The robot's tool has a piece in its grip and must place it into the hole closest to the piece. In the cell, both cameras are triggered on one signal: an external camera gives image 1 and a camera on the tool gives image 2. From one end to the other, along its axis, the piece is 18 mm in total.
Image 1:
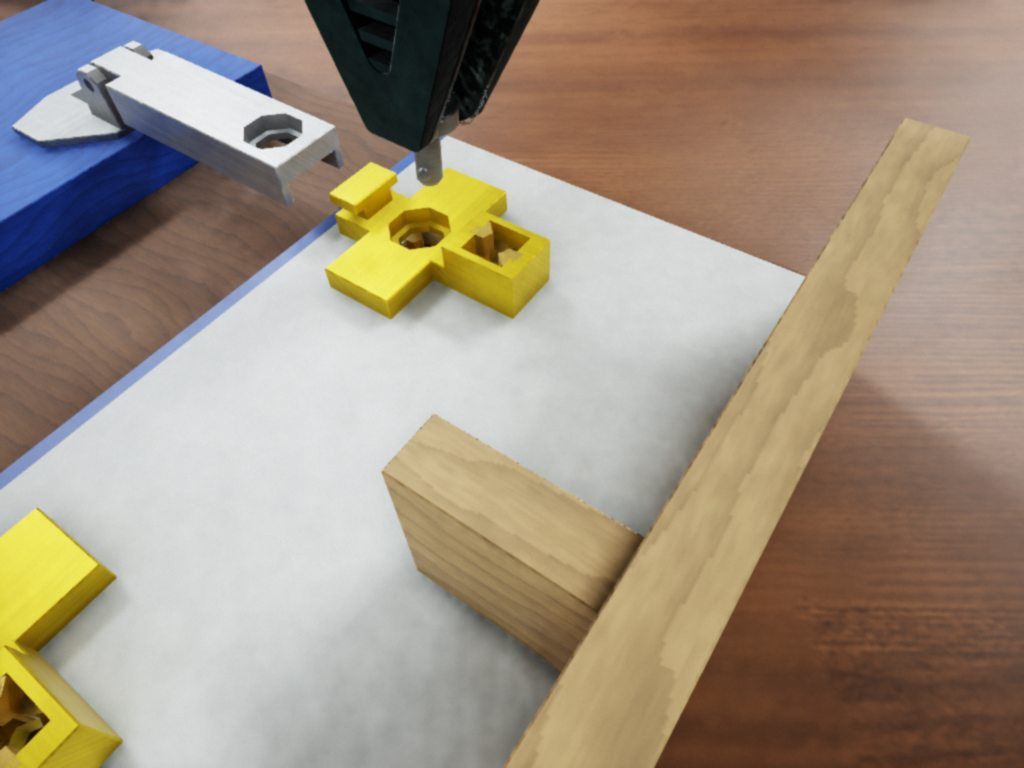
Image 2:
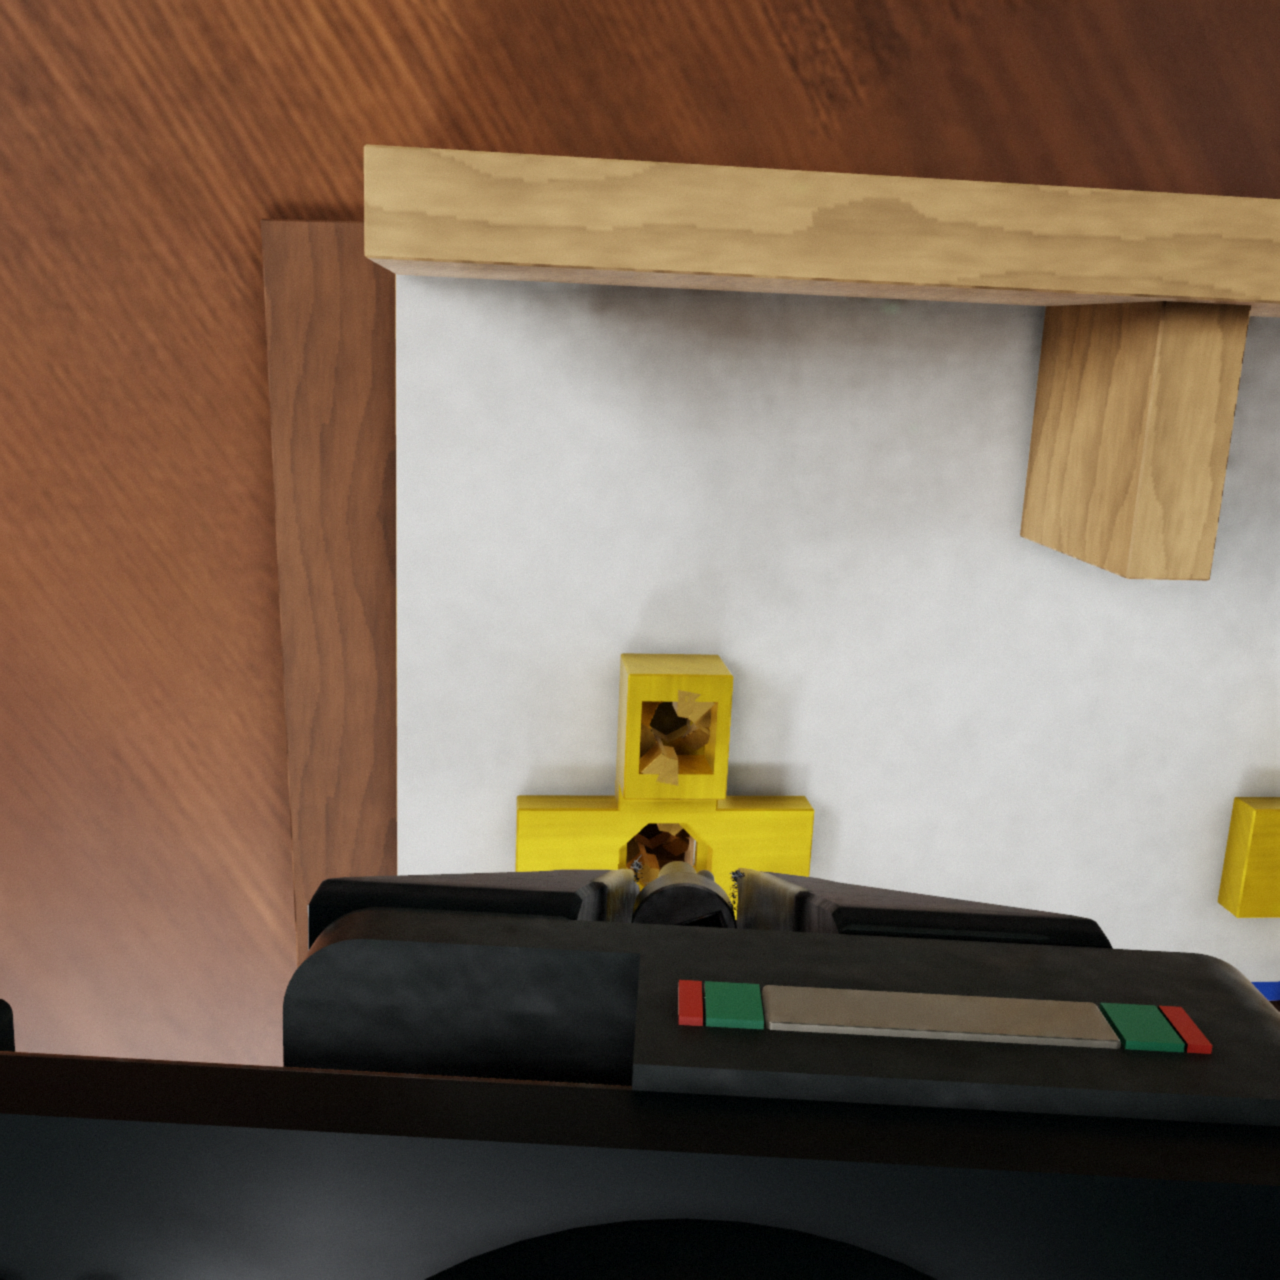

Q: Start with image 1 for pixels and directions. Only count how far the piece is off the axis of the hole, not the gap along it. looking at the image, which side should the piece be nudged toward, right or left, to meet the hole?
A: left
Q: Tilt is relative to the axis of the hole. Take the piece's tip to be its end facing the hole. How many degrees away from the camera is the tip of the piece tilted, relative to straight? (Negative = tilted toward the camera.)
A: -4°
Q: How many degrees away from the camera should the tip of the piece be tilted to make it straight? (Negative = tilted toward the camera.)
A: 4°
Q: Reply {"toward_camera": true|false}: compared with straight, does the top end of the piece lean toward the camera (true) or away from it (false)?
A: {"toward_camera": false}
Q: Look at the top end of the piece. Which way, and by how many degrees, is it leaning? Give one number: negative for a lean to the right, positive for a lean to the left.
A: -3°
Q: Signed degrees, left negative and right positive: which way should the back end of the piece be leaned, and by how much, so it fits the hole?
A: -3°
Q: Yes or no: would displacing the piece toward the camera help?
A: No
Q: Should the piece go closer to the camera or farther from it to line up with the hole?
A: Farther
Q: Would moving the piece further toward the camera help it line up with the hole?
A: No
